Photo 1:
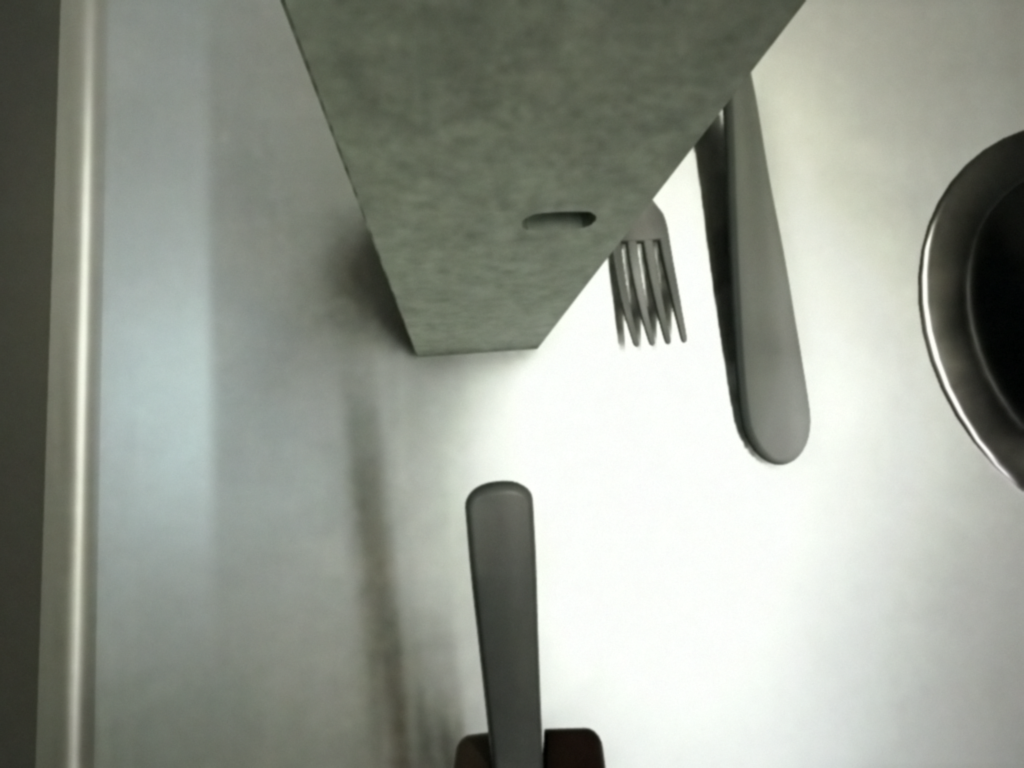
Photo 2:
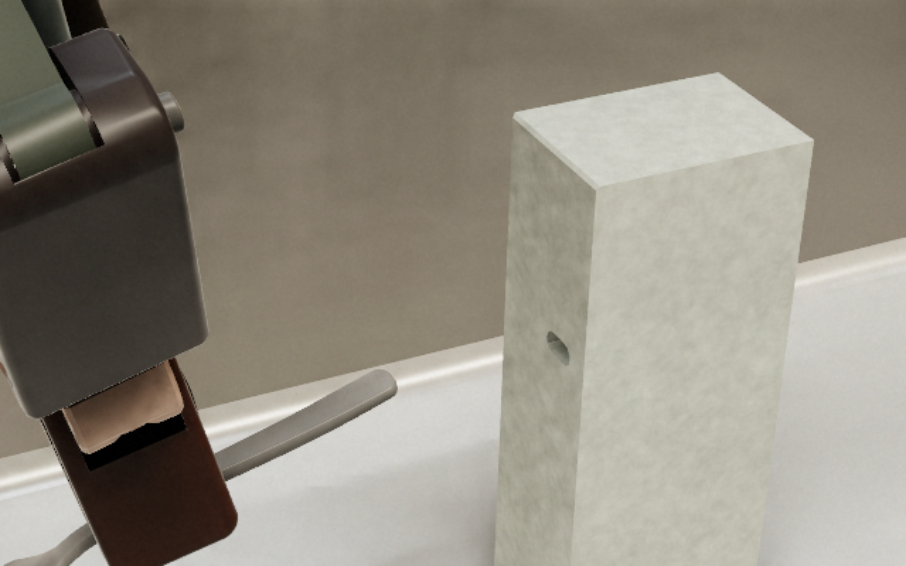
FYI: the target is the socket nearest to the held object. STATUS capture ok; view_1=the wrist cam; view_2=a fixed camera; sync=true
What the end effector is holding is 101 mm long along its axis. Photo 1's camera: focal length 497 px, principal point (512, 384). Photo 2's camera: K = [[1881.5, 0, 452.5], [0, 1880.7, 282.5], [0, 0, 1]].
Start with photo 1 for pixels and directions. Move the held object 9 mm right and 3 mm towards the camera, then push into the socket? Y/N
No. Tilt the held object's back end 3 deg right and 17 deg towards the camera, pivoting on its leading end. Then make that move, and push it straight in.
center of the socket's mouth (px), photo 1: (559, 221)
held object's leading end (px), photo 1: (497, 482)
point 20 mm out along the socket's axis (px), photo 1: (580, 412)
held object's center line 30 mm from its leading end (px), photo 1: (515, 734)
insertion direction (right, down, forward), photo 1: [-0.09, -0.99, 0.13]
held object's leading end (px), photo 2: (393, 378)
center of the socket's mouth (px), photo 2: (558, 348)
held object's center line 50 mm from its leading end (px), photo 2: (122, 524)
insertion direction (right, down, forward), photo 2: [0.90, -0.21, 0.38]
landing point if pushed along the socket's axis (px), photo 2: (533, 343)
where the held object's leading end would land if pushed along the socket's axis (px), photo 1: (476, 241)
